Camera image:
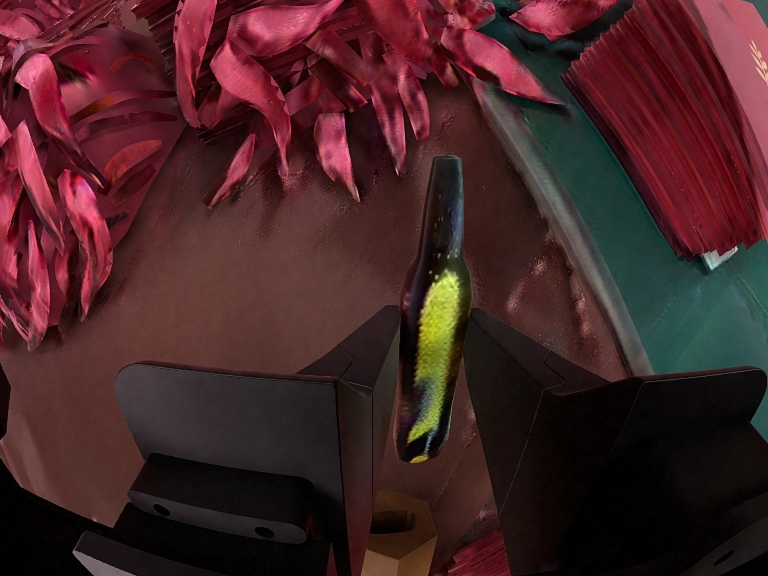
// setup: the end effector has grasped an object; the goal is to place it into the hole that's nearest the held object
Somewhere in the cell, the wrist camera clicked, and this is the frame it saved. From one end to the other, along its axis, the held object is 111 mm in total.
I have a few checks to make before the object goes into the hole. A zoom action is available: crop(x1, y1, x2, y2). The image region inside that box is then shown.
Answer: crop(260, 256, 580, 576)
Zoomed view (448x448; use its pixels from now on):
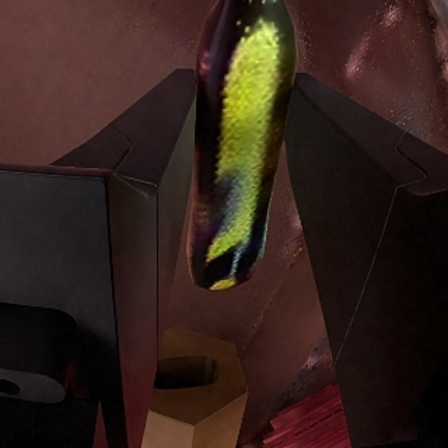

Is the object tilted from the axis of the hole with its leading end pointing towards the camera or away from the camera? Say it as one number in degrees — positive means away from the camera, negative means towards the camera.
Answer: +15

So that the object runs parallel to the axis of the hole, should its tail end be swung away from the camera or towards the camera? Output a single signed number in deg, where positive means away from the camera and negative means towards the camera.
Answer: +15

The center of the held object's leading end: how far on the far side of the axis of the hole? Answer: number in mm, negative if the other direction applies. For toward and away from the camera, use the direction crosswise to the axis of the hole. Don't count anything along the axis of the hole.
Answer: +14.9

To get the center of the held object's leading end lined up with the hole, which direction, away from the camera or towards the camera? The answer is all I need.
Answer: towards

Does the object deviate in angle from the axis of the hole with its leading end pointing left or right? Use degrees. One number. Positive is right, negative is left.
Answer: 0

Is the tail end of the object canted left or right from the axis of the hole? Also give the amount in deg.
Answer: 0 degrees

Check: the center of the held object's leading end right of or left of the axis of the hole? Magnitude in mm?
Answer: right, 7.5 mm

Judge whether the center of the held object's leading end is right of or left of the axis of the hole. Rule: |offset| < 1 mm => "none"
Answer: right

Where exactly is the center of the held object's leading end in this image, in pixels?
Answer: (220, 282)

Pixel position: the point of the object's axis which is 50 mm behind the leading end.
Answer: (237, 154)

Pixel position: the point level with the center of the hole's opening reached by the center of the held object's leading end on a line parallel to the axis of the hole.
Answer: (213, 337)
